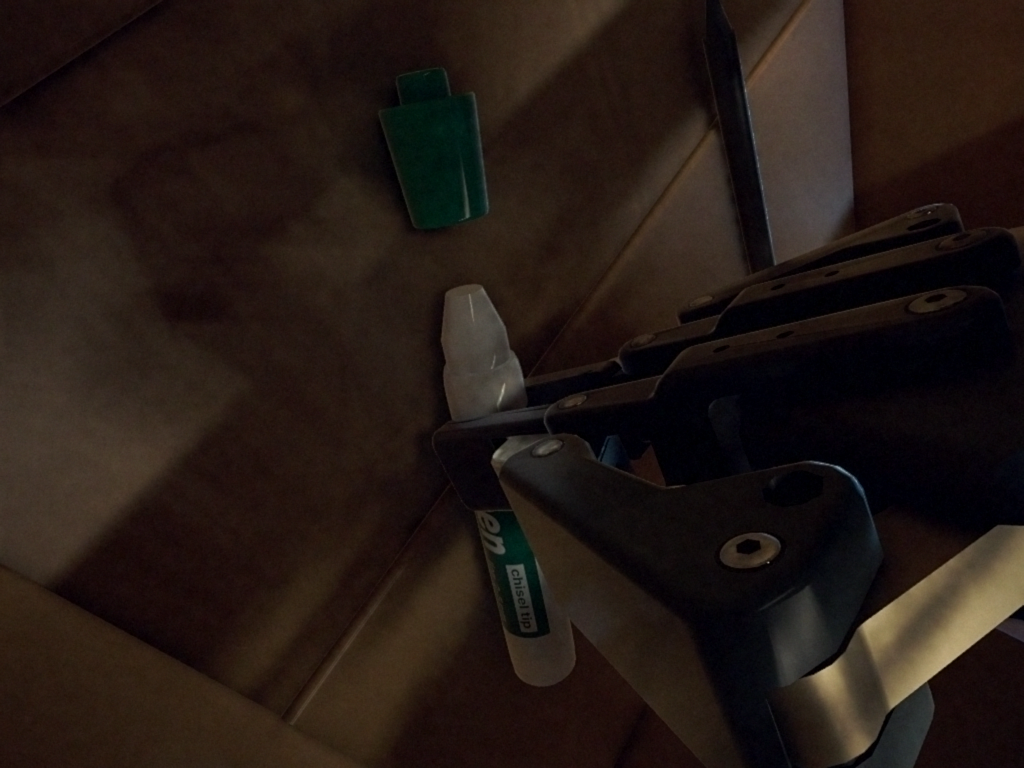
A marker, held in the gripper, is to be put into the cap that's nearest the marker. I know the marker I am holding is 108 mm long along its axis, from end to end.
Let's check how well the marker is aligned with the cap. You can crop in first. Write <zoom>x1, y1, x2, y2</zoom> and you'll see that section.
<zoom>310, 140, 600, 430</zoom>
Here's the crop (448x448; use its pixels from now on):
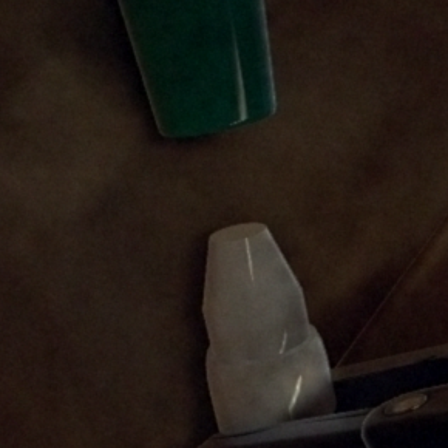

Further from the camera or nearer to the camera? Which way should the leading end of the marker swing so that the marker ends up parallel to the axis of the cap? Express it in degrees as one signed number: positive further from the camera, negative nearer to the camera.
0.1

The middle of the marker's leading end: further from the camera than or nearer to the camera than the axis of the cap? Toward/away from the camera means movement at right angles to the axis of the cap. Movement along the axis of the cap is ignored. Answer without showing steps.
Nearer

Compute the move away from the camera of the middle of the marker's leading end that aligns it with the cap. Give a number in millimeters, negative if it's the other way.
3.0

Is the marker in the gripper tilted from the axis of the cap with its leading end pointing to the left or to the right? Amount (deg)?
0.0°

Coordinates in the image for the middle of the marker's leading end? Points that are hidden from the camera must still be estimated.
[237, 232]

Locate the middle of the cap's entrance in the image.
[218, 121]

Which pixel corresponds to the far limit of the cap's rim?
[216, 113]

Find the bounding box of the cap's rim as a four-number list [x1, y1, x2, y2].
[165, 108, 271, 135]

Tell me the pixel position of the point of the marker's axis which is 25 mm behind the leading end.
[273, 393]

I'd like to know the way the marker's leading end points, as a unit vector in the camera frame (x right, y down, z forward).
[-0.18, -0.90, -0.40]

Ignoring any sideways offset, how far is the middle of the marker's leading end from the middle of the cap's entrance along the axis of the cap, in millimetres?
14.7 mm

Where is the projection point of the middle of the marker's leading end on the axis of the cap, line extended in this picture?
[241, 226]

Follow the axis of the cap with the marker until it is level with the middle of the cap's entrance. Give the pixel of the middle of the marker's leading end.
[214, 126]
